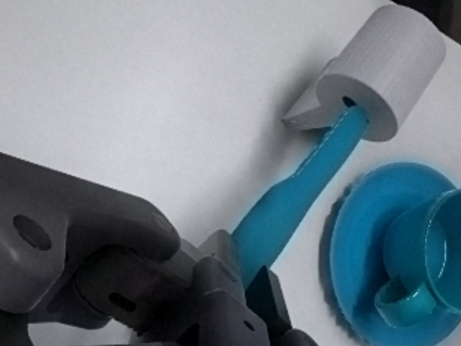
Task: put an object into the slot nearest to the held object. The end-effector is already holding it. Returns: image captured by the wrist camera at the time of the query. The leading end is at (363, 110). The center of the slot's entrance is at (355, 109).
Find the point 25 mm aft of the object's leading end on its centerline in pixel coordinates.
(332, 151)
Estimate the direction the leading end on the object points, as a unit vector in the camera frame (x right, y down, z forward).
[0.51, -0.69, 0.50]
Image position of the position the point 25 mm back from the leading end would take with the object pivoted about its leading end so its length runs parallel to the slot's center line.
(329, 158)
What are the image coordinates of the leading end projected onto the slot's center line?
(353, 113)
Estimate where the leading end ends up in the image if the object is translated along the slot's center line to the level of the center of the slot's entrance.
(366, 106)
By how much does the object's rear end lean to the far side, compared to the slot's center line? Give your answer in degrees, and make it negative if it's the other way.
-11
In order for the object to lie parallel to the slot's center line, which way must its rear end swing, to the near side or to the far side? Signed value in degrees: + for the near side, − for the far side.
-11
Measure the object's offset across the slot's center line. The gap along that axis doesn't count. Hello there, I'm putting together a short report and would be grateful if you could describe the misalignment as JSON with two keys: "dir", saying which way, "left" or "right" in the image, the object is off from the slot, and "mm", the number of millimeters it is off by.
{"dir": "right", "mm": 3}
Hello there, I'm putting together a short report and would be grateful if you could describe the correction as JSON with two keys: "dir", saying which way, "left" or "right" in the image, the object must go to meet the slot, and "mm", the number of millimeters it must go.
{"dir": "left", "mm": 3}
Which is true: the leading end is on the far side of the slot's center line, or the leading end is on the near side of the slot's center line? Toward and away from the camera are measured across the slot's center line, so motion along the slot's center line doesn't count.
near side
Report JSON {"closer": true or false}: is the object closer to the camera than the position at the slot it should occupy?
{"closer": true}
